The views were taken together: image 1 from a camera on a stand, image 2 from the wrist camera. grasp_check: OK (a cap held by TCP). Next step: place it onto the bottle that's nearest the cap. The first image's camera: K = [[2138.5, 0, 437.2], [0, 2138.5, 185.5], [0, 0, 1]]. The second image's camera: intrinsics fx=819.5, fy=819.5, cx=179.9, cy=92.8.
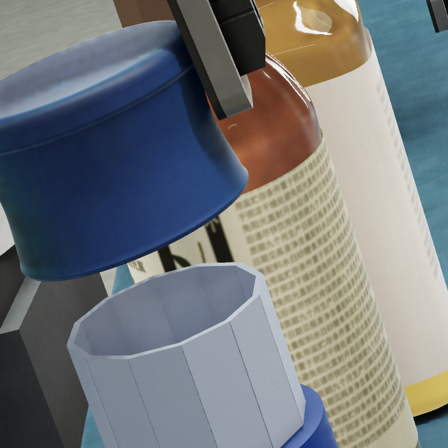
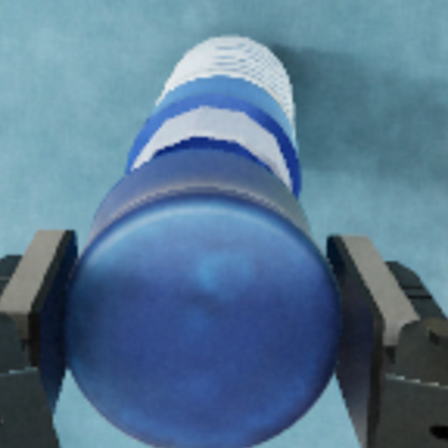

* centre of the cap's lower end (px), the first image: (136, 223)
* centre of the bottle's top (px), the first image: (165, 309)
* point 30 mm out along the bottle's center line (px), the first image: (115, 168)
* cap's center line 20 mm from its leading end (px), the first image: (94, 129)
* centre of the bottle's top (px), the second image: (205, 215)
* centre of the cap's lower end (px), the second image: (200, 256)
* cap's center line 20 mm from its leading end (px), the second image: (201, 301)
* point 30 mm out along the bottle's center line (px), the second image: (195, 263)
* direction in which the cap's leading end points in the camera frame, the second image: [0.01, -0.21, 0.98]
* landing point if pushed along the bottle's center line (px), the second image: (205, 229)
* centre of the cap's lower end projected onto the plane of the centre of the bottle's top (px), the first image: (164, 302)
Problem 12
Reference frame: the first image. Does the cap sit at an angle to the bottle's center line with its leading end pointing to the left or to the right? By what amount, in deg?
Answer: 4° right
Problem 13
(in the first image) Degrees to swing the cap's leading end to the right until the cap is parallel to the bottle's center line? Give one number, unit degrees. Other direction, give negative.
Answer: -4
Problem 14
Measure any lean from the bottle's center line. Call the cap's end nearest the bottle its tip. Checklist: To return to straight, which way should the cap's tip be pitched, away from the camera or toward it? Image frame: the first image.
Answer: The tip should be pitched 3° away from the camera.
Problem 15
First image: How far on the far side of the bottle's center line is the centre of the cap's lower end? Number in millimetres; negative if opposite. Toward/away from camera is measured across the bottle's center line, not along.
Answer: 3.4
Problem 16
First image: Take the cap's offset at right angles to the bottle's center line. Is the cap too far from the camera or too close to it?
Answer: Too far from the camera, by 3.4 mm.
